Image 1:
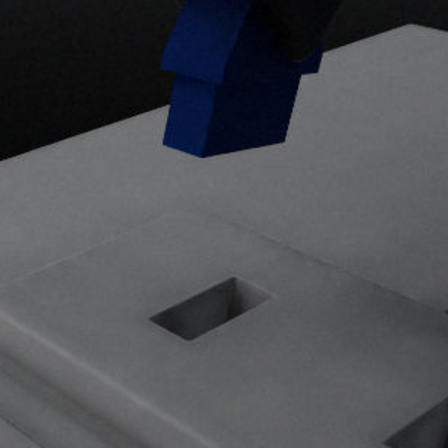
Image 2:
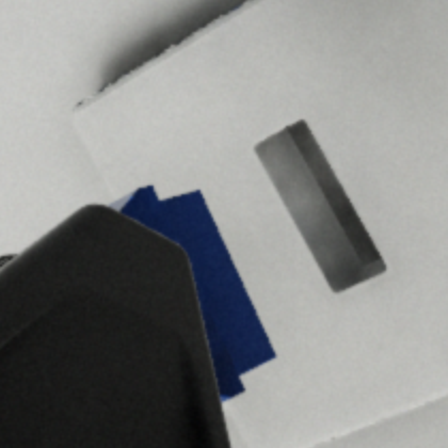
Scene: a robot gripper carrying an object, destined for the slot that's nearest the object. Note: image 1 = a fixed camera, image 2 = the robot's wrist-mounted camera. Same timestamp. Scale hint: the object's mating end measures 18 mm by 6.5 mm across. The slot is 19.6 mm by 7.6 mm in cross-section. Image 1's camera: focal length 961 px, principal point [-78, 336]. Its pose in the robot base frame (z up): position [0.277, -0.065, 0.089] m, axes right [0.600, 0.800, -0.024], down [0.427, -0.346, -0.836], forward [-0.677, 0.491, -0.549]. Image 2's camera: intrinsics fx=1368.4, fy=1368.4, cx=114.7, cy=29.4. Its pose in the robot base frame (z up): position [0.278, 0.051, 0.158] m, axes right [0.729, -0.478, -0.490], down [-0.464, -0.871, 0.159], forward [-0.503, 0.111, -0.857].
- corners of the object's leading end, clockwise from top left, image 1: [161, 144], [245, 130], [284, 142], [201, 158]
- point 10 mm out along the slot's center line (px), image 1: [223, 246]
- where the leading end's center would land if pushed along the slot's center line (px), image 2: [304, 216]

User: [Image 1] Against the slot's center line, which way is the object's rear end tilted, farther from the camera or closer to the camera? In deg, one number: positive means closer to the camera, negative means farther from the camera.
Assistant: -8

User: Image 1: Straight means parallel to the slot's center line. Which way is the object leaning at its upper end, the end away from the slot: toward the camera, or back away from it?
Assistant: Back away from it
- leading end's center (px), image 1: [224, 143]
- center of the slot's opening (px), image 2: [318, 206]
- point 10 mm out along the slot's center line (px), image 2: [285, 231]
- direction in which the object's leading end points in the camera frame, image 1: [-0.07, 0.89, 0.45]
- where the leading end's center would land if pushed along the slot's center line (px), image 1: [199, 301]
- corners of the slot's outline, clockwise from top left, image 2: [251, 145], [303, 117], [388, 269], [334, 294]

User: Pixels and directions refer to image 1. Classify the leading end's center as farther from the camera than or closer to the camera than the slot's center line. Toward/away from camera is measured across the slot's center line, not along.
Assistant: farther

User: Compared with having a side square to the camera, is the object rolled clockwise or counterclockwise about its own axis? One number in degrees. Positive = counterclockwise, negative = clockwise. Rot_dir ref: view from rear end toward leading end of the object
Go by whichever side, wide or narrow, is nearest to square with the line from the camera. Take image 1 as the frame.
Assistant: -34
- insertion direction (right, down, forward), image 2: [0.49, -0.16, 0.86]
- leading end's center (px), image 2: [213, 283]
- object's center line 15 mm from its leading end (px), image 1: [250, 27]
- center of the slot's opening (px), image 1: [213, 306]

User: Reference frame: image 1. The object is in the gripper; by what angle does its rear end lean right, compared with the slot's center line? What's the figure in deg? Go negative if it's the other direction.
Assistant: 3

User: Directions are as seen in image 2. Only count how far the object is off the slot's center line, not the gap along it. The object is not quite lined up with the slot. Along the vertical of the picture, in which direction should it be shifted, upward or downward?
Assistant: Upward

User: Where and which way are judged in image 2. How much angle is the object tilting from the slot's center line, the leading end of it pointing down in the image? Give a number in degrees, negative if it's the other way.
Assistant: 6
